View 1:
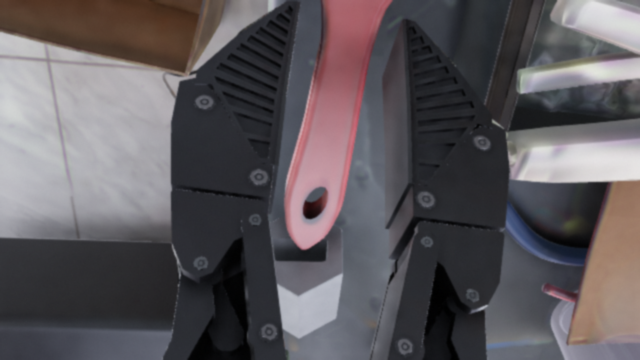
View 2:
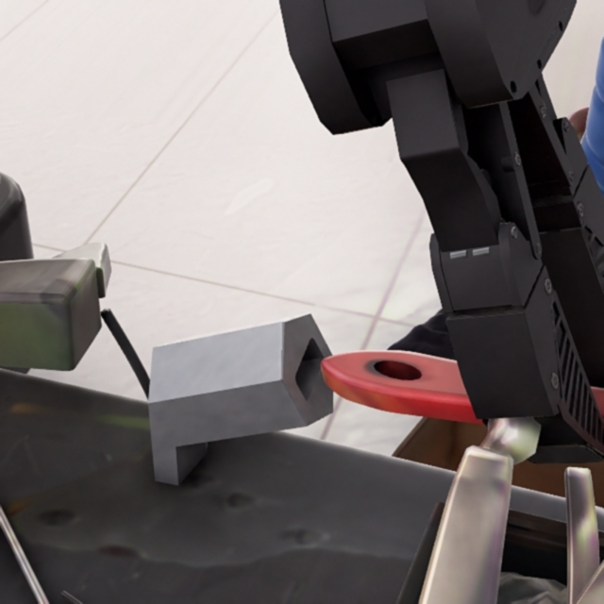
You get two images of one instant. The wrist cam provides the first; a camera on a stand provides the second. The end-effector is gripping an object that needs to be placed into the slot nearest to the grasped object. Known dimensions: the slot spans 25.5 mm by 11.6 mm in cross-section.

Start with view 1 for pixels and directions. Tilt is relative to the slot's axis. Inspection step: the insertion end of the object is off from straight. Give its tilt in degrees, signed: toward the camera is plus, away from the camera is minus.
16°

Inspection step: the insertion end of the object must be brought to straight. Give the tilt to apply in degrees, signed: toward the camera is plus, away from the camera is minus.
-16°

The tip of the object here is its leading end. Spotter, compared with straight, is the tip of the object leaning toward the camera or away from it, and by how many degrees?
Toward the camera, 16°

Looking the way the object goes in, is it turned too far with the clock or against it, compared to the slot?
With it

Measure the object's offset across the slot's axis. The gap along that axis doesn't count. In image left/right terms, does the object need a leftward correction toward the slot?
Yes

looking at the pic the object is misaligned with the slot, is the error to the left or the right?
to the right

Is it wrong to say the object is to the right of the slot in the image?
No

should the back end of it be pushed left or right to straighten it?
left
